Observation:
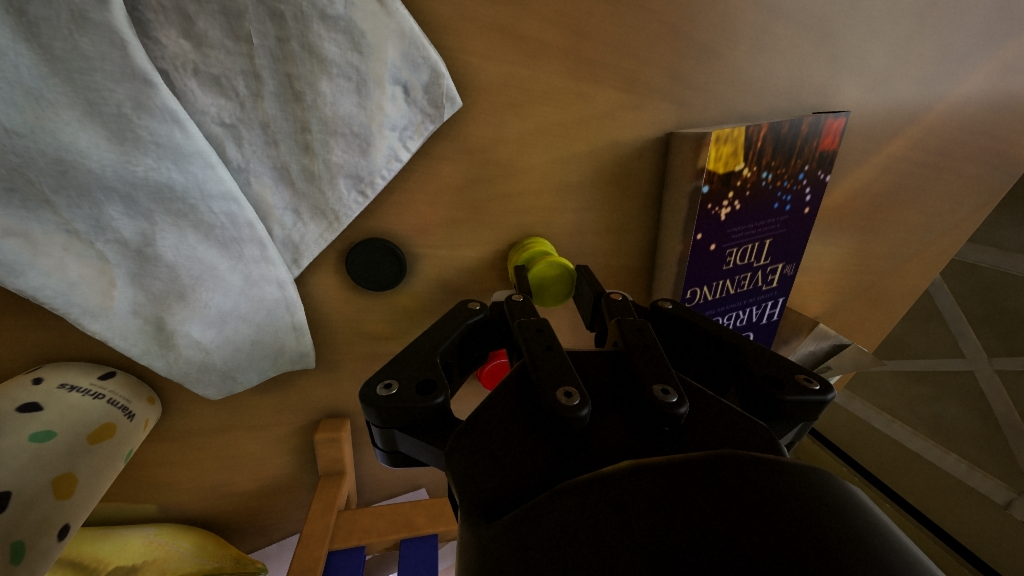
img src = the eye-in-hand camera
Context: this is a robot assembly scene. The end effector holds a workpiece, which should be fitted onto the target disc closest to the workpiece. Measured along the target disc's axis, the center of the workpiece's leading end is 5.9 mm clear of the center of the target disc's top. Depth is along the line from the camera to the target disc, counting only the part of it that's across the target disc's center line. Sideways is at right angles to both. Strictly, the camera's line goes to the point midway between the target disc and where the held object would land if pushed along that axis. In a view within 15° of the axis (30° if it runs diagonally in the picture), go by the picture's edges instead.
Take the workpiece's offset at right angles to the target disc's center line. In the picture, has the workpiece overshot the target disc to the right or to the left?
It has overshot to the right.
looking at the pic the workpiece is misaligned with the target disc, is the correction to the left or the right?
to the left
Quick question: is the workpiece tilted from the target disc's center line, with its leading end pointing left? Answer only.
no
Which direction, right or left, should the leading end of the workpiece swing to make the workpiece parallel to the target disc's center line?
left
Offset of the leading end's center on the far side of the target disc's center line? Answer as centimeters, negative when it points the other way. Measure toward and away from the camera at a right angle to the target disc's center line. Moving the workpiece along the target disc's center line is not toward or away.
0.48
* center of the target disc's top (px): [537, 273]
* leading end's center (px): [549, 280]
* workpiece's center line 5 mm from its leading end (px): [550, 284]
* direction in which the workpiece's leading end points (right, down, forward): [-0.04, -0.48, 0.88]
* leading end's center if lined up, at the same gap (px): [540, 277]
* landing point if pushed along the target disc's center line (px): [545, 275]
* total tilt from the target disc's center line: 10°
